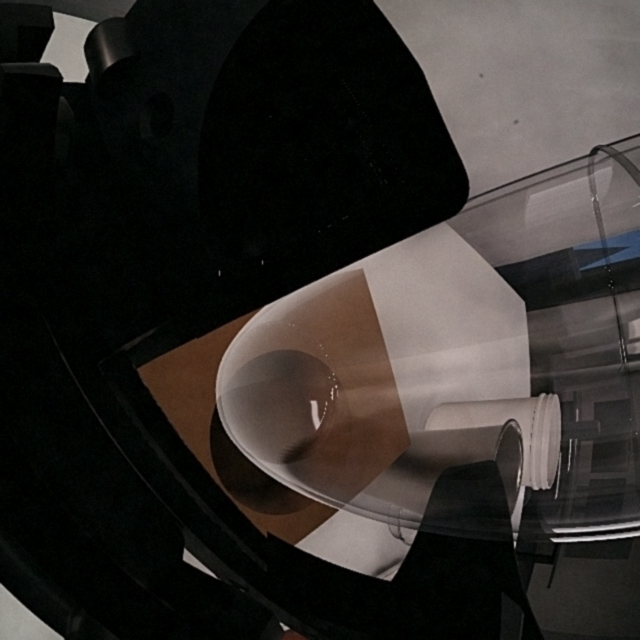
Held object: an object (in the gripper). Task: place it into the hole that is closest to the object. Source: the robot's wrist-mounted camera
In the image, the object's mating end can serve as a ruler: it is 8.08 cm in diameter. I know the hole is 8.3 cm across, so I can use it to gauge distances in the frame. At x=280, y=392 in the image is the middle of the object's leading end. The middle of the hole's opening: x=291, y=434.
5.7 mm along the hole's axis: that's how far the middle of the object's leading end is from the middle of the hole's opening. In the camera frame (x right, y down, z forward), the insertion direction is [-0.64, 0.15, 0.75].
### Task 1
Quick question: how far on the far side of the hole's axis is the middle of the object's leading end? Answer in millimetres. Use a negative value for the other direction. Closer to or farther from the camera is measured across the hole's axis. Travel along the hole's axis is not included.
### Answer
-13.2

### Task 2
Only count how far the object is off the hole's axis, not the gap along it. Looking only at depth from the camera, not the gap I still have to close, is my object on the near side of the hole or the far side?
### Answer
It's on the near side.

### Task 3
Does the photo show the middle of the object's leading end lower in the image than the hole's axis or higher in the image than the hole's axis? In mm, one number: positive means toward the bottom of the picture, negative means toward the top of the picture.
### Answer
-18.8

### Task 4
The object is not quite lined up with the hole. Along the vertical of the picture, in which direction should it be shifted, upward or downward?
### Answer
Downward

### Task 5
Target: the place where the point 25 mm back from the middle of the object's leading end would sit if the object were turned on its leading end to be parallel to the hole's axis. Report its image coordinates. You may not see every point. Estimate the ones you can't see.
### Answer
x=315, y=394

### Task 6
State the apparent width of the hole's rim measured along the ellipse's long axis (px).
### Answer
167

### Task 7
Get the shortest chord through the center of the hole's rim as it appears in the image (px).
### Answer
140

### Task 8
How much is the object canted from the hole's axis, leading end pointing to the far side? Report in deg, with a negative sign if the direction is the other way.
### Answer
-2

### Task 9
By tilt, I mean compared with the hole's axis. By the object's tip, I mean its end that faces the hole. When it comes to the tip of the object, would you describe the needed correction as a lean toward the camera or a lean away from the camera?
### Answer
Away

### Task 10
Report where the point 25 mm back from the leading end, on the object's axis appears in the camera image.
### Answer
x=317, y=390

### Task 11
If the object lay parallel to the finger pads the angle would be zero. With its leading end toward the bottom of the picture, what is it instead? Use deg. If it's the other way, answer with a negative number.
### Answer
0

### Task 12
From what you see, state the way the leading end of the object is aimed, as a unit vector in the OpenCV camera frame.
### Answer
[-0.67, 0.21, 0.71]

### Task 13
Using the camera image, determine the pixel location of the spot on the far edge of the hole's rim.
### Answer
x=351, y=439

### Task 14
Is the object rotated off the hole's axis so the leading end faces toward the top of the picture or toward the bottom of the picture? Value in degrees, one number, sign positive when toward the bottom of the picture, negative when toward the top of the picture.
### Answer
4

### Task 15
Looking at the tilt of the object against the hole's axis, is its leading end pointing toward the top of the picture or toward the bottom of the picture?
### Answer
down

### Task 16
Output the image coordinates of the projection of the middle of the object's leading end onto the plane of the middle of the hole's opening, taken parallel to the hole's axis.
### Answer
x=273, y=392
